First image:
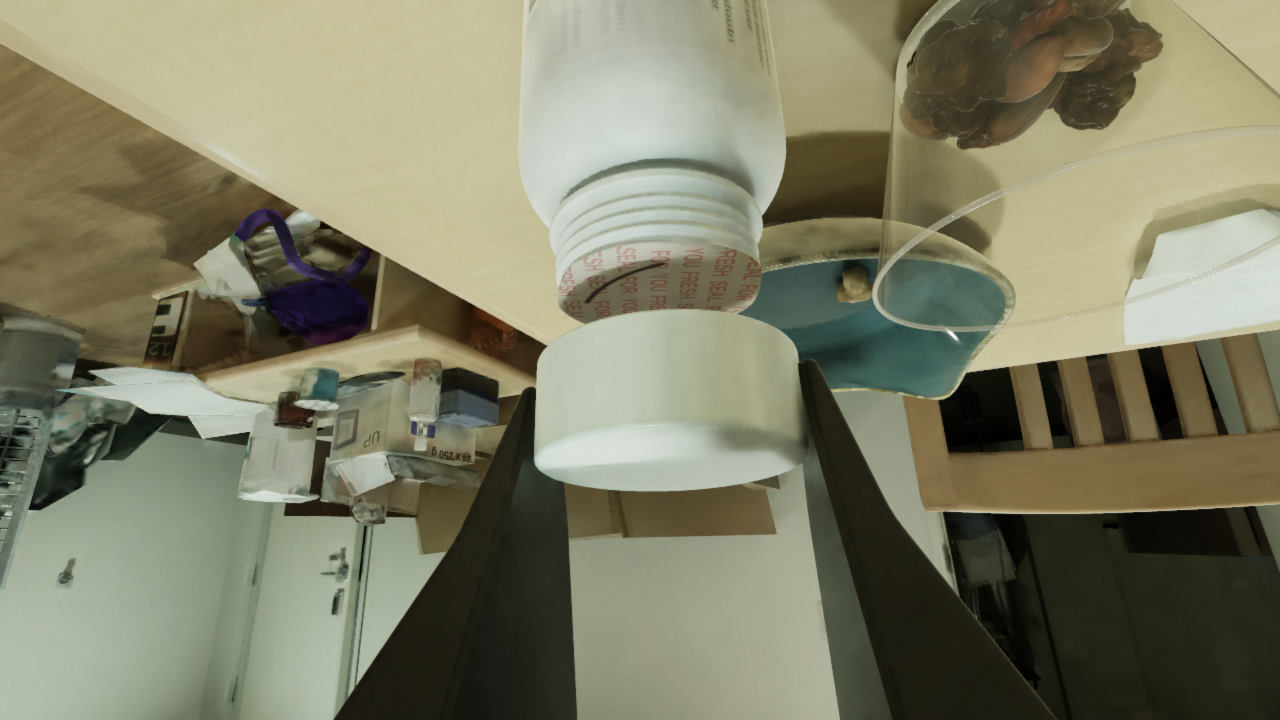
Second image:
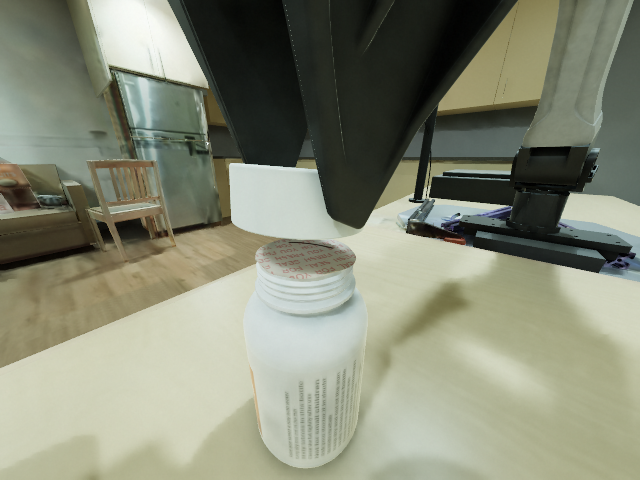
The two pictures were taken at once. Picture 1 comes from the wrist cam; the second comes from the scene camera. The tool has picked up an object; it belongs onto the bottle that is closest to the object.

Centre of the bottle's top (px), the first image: (660, 297)
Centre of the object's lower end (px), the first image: (666, 369)
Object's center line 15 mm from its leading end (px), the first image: (670, 454)
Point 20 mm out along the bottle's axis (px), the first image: (666, 406)
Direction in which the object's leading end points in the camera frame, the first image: [-0.03, -0.92, 0.40]
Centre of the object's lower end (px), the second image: (300, 219)
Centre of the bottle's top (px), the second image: (304, 252)
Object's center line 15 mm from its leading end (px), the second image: (302, 174)
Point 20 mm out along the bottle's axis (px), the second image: (303, 199)
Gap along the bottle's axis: 13.0 mm
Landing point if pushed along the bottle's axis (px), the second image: (301, 253)
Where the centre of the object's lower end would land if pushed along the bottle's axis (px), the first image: (662, 301)
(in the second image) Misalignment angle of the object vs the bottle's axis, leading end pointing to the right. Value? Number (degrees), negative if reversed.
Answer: -4
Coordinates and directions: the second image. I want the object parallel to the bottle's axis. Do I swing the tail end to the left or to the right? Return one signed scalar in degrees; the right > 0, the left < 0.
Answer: -4
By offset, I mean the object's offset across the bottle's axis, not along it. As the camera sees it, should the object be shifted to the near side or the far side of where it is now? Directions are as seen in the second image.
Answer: the far side
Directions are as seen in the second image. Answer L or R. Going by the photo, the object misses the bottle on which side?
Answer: L
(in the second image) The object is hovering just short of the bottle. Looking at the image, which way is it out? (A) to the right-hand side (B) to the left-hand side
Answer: B
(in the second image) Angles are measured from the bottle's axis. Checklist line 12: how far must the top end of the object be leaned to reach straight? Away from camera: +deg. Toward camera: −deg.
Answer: -2°
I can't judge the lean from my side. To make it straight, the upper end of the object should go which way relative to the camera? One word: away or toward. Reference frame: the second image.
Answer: toward
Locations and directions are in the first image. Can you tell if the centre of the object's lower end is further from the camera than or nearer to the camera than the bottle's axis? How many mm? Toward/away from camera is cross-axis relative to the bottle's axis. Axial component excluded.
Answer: Further, 1.7 mm
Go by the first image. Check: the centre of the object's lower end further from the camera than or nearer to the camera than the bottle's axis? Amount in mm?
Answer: Further, 1.7 mm
